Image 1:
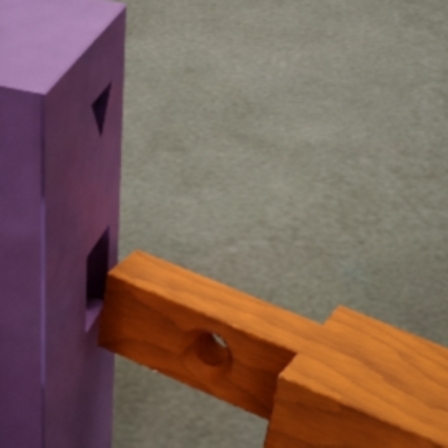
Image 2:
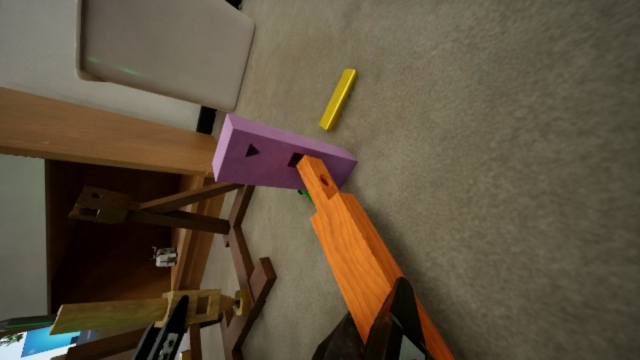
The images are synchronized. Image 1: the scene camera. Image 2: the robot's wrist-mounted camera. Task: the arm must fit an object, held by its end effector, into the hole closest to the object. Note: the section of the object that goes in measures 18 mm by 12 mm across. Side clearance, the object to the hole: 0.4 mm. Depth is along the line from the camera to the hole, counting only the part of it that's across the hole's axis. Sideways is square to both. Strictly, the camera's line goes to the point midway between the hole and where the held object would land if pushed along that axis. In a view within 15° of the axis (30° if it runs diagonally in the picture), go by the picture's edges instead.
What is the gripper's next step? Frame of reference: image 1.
Tilt the object's tail end 10 deg up in the image and 7 deg farther from the camera, pivoting on its leading end. Roll it 4 deg counterclockwise, as seen from its tail end. Shift the object 2.7 mm up in the image and 5.2 mm closer to the camera. Then push it straight in.
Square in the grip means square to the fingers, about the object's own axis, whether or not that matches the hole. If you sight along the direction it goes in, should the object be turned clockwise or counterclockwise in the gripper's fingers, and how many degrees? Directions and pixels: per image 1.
Counterclockwise, 8 degrees
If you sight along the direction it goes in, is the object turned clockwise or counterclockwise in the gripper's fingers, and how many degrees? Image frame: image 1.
Clockwise, 8 degrees
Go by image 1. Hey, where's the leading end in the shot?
[116, 297]
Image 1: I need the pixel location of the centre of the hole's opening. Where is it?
[97, 279]
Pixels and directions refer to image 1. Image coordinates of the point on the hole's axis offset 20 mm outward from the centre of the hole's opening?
[192, 300]
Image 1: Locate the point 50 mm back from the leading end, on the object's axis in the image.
[338, 390]
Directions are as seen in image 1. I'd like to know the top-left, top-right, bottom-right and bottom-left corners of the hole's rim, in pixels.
[109, 223], [107, 300], [85, 334], [86, 256]
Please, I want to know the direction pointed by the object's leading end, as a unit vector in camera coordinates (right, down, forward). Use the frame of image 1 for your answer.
[-0.88, -0.34, 0.32]
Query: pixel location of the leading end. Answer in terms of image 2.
[308, 162]
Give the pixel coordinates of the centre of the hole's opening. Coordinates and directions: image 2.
[300, 161]
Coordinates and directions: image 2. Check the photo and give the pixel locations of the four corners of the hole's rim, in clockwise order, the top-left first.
[293, 152], [313, 157], [306, 169], [286, 166]
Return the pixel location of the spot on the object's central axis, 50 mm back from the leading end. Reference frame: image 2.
[336, 216]
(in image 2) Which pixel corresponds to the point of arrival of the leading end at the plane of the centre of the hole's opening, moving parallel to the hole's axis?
[307, 160]
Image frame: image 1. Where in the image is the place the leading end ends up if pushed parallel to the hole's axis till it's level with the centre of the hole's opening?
[101, 293]
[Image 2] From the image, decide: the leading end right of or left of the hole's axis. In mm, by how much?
Right, 5.1 mm
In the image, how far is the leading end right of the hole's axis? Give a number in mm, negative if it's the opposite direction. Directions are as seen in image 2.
5.1
